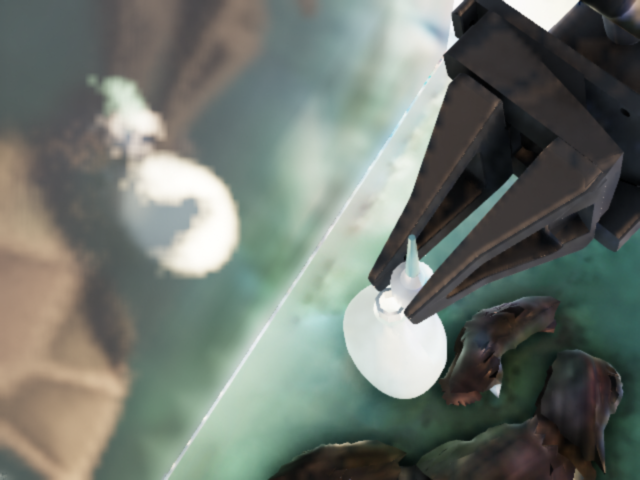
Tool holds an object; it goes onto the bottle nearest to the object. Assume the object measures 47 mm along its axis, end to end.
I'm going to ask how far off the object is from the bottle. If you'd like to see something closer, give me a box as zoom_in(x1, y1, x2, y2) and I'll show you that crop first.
zoom_in(340, 230, 460, 350)
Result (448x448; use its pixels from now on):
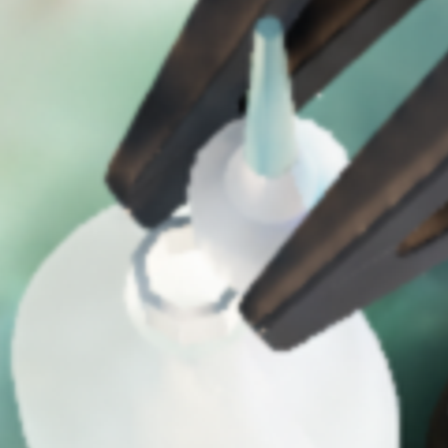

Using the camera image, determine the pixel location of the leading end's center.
(272, 222)

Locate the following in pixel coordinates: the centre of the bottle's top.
(189, 266)

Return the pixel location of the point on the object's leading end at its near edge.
(278, 299)

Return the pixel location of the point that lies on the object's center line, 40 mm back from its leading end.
(269, 60)

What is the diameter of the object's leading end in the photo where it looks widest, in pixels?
164 px

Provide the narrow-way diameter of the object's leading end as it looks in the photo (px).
152 px

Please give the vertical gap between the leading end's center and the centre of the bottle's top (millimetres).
14 mm

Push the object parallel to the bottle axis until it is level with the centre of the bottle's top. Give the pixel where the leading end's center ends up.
(274, 271)

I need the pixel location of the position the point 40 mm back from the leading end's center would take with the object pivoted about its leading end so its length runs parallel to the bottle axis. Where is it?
(266, 59)

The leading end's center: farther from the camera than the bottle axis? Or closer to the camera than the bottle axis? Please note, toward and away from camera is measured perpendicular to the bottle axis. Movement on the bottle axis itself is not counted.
closer

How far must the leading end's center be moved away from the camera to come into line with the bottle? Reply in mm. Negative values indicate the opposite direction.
1

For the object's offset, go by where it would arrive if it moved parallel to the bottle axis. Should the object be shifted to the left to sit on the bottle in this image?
Yes

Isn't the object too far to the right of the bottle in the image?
Yes
